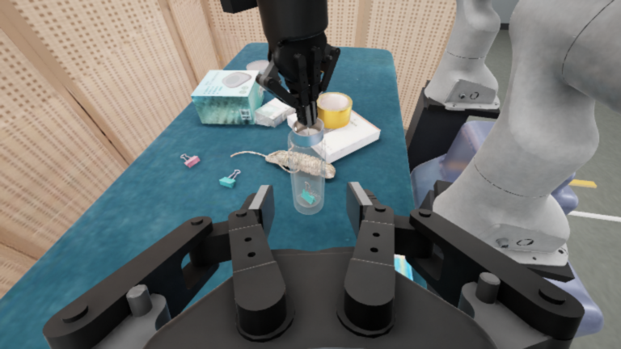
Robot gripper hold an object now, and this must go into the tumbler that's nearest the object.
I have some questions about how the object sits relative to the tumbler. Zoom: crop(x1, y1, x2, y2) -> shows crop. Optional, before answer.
crop(270, 90, 370, 190)
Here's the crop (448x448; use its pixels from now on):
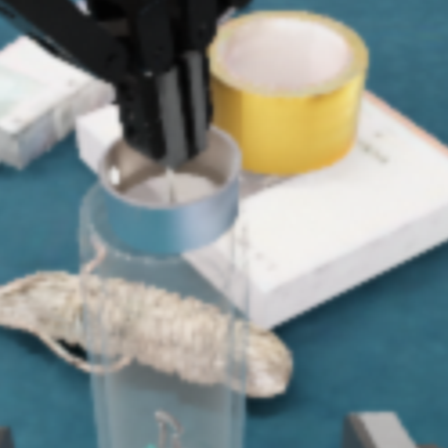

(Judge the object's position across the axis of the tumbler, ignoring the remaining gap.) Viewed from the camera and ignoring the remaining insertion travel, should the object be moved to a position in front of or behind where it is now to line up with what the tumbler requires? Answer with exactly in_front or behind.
behind

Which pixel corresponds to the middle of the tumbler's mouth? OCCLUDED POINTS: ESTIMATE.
x=162, y=209

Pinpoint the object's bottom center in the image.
x=173, y=210

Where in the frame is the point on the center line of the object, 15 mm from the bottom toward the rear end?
x=170, y=177

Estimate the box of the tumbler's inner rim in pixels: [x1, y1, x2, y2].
[89, 165, 236, 257]

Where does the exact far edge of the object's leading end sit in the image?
x=172, y=171

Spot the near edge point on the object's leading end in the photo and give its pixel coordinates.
x=175, y=253

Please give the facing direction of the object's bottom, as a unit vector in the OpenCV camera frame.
[0.07, 0.68, 0.73]

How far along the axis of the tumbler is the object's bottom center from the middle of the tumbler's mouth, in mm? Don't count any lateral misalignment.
2.8 mm

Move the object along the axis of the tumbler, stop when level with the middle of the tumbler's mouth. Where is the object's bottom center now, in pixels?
x=174, y=216
